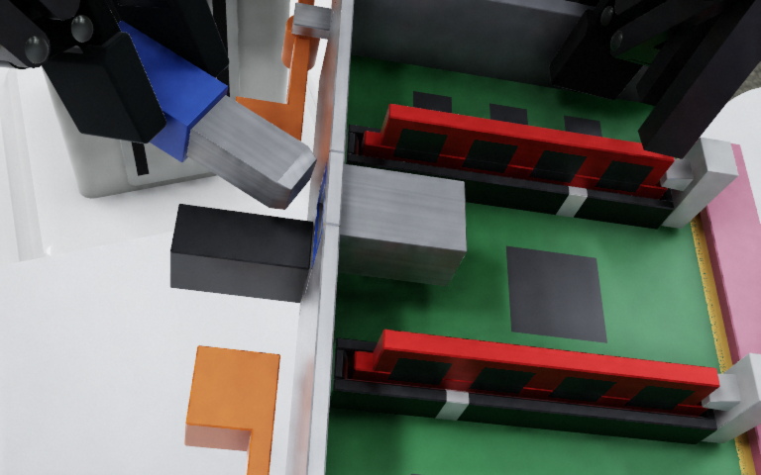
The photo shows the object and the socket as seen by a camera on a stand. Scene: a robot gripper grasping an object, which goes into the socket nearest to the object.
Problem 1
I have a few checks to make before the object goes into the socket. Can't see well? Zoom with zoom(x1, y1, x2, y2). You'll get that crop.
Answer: zoom(20, 0, 360, 340)
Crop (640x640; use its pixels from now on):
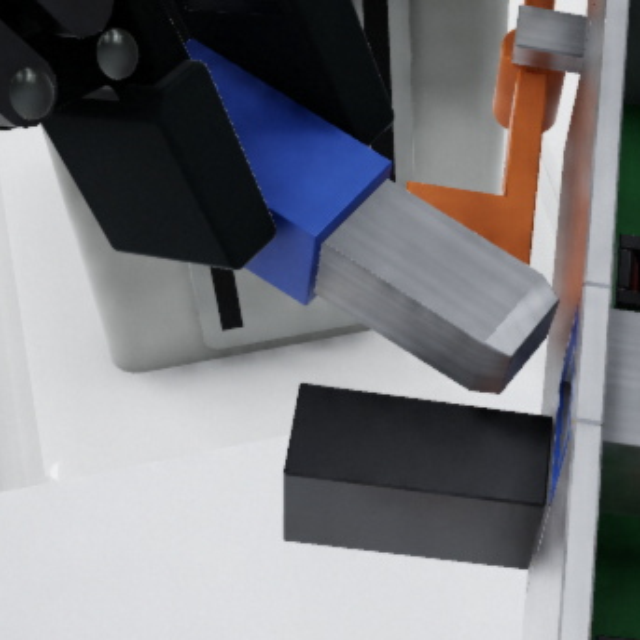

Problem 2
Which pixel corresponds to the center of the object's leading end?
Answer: [530, 347]

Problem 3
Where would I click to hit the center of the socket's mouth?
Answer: [564, 405]

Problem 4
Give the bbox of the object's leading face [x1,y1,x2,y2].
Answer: [496, 293, 564, 402]

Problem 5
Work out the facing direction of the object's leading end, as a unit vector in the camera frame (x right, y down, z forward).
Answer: [0.85, 0.53, -0.06]

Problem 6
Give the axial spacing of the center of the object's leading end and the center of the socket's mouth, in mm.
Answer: 4

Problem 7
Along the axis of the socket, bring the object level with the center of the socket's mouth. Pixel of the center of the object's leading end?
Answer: [569, 353]

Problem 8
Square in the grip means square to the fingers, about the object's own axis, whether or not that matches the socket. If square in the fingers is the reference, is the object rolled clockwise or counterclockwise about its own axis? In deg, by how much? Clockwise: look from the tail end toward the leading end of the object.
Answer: 0°

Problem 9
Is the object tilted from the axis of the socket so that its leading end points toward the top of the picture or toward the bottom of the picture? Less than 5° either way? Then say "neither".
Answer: down

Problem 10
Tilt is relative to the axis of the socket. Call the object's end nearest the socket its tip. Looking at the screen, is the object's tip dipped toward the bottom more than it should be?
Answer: Yes

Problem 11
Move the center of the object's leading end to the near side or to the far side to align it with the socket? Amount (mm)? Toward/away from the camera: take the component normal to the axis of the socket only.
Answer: Hard to tell from this view: somewhere between 10 mm to the near side and 0 mm. A closer look or another angle would help.

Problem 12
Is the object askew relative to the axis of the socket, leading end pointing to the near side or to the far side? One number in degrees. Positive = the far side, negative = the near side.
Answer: -14

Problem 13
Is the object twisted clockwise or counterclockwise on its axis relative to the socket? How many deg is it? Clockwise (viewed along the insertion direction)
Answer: 1° counterclockwise

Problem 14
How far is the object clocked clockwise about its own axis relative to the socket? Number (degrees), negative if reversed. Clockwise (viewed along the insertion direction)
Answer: -1
